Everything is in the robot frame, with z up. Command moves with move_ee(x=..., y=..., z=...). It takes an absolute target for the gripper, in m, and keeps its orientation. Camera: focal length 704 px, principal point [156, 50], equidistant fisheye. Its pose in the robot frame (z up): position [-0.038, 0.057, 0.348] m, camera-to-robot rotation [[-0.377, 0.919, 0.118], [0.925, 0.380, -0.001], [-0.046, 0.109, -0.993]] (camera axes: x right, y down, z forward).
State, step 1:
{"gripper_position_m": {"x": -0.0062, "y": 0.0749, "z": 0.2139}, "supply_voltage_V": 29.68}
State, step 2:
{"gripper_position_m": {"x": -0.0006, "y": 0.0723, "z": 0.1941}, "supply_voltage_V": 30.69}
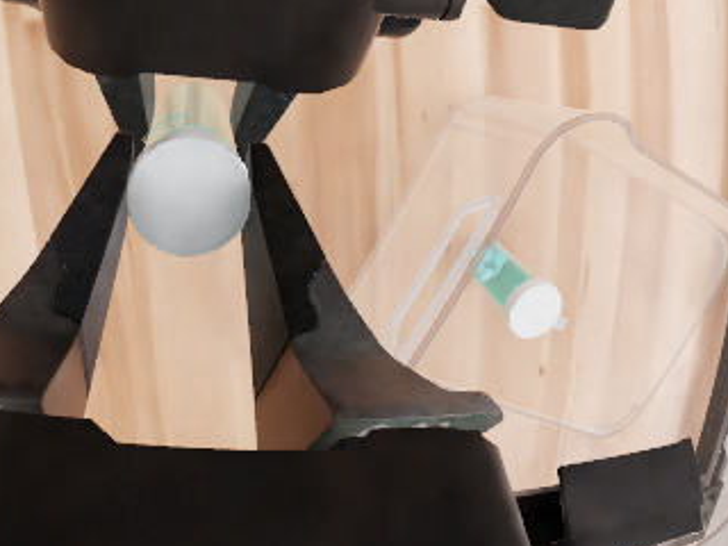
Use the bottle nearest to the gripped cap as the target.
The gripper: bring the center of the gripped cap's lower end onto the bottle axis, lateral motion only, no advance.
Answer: move_ee(x=-0.0022, y=0.0719, z=0.1941)
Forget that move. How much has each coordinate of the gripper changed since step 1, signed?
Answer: {"x": 0.0056, "y": -0.0026, "z": -0.0198}
